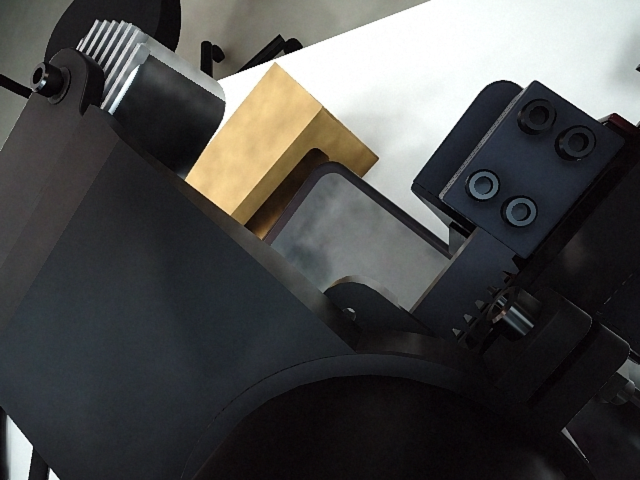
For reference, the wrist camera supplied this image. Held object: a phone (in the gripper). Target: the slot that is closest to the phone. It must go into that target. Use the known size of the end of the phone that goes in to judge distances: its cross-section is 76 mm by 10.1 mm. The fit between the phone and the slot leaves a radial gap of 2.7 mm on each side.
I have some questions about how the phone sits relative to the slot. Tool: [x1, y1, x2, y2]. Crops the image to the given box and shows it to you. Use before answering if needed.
[110, 80, 380, 350]
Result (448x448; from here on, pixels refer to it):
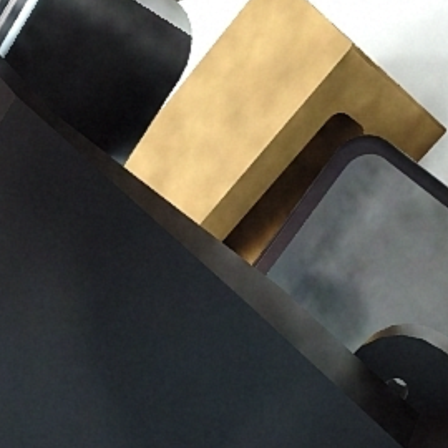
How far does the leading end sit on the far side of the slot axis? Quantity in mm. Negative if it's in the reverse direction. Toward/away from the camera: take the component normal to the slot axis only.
-1
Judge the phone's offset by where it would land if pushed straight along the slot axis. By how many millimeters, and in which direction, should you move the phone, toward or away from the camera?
1 mm away from the camera
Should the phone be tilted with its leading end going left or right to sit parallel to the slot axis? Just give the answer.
Right
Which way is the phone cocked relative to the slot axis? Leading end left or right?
Left
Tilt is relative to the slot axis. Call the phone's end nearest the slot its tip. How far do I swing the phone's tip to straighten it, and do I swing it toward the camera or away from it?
5°, away from the camera
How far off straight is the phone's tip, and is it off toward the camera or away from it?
5°, toward the camera
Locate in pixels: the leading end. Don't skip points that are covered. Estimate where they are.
(280, 236)
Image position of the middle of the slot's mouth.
(257, 230)
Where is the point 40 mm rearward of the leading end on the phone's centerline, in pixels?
(378, 328)
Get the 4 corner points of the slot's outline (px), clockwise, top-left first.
(338, 107), (369, 131), (187, 336), (148, 326)
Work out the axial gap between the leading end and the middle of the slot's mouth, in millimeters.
8 mm
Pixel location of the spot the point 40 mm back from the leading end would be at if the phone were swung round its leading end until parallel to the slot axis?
(356, 338)
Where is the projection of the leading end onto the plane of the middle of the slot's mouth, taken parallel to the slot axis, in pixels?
(268, 219)
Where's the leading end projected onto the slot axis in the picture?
(269, 247)
